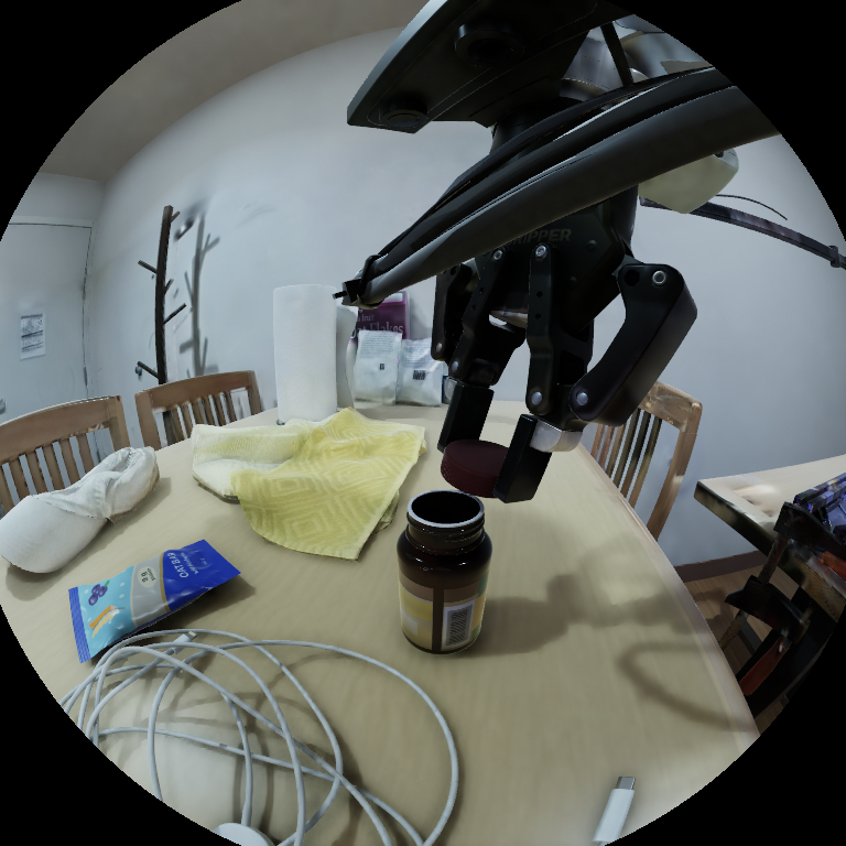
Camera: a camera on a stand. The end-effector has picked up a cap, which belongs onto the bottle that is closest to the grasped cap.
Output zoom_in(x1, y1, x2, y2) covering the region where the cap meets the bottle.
zoom_in(360, 380, 570, 590)
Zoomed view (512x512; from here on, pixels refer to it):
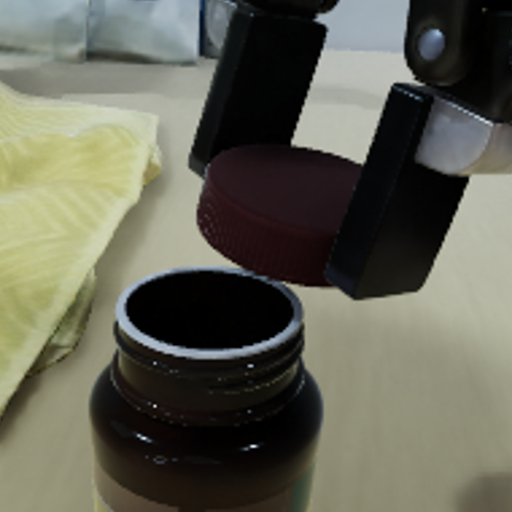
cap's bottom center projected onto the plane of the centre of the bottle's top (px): (294, 274)

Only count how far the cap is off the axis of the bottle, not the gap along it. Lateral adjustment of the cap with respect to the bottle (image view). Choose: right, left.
Left

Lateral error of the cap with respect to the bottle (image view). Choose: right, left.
Right
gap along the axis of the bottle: 10 mm
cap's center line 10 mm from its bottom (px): (308, 187)

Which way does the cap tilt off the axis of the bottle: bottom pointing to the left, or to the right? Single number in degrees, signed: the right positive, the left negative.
-8

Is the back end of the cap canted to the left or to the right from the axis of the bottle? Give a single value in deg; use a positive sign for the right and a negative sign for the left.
8
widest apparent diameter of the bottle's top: 189 px
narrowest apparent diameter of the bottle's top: 91 px
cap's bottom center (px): (298, 232)
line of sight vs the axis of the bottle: 61°
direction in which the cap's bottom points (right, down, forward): [-0.13, 0.93, 0.33]

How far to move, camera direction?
15 mm toward the camera.
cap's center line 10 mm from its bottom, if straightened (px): (301, 185)
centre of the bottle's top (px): (209, 305)

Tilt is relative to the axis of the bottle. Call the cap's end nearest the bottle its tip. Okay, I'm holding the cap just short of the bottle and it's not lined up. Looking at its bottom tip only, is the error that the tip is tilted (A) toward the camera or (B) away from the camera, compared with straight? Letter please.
B

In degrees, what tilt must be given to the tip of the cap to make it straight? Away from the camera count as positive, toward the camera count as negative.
-4°
